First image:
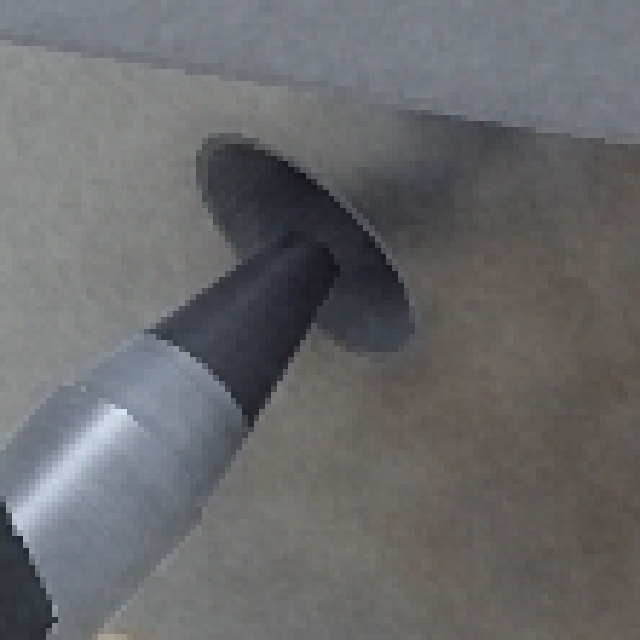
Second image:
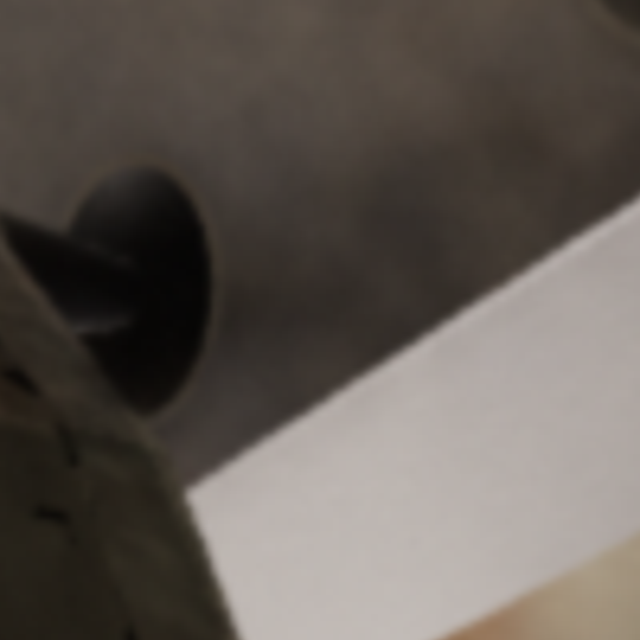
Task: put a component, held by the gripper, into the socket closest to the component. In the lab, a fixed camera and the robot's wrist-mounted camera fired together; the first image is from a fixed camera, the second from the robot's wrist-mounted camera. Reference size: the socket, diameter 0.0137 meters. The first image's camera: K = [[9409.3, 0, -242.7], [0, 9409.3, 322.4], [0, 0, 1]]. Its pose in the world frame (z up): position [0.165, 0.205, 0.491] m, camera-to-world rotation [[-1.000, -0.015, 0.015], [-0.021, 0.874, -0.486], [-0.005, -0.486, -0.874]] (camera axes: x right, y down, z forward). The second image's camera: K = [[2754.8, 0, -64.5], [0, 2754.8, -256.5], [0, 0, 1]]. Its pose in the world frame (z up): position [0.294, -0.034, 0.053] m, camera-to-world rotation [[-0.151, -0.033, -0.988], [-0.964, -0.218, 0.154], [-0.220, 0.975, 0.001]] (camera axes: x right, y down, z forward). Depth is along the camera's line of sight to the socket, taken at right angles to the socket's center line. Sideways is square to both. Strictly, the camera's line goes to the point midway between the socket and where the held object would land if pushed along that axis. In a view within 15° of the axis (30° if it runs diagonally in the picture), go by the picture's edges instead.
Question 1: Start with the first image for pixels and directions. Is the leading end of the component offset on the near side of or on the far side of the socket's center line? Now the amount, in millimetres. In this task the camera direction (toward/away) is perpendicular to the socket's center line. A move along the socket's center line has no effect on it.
0.3 mm to the near side

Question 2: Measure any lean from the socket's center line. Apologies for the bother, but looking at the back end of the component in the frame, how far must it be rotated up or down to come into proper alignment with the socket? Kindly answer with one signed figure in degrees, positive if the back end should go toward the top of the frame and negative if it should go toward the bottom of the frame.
+2°

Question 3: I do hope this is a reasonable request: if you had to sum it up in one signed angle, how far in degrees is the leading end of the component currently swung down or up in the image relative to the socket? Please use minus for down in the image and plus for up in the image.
+2°
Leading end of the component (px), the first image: (312, 255)
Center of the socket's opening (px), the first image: (308, 249)
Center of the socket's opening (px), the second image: (130, 292)
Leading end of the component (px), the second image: (122, 293)
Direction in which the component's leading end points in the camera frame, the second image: [0.84, 0.21, 0.50]
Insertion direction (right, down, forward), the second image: [0.82, 0.19, 0.53]
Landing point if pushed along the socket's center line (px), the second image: (125, 293)
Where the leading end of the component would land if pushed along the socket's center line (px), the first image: (315, 252)
